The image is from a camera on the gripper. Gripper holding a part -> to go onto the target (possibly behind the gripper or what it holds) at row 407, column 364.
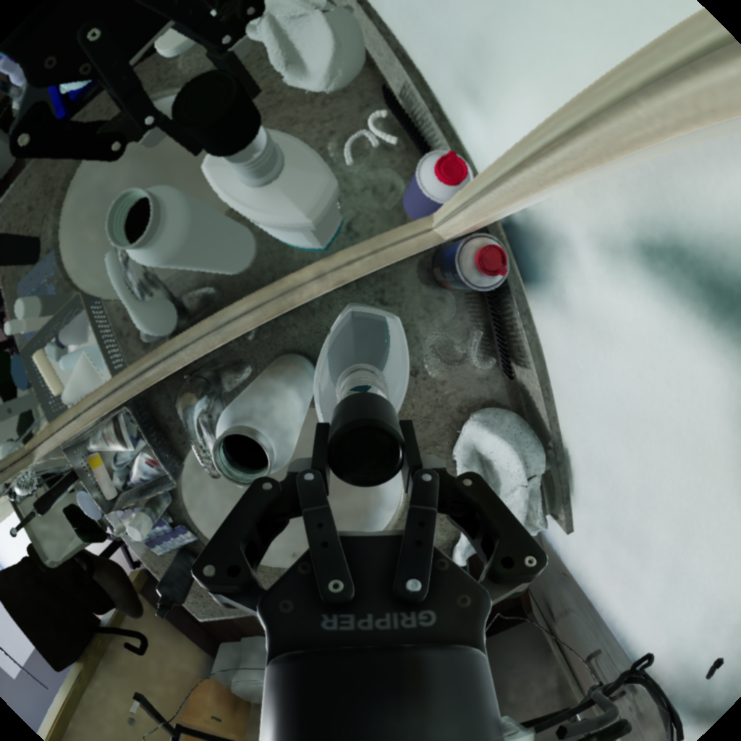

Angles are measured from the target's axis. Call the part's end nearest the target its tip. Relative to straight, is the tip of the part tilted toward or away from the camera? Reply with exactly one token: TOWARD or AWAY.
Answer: TOWARD
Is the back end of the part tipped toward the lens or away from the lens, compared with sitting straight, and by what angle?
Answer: Away from the lens, 3°
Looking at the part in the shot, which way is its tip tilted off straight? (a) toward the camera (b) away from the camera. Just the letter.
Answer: a
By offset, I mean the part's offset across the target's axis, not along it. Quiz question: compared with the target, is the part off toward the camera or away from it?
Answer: Away from it
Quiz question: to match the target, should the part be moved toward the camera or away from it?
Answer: Toward it
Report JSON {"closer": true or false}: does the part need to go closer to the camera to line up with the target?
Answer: {"closer": true}
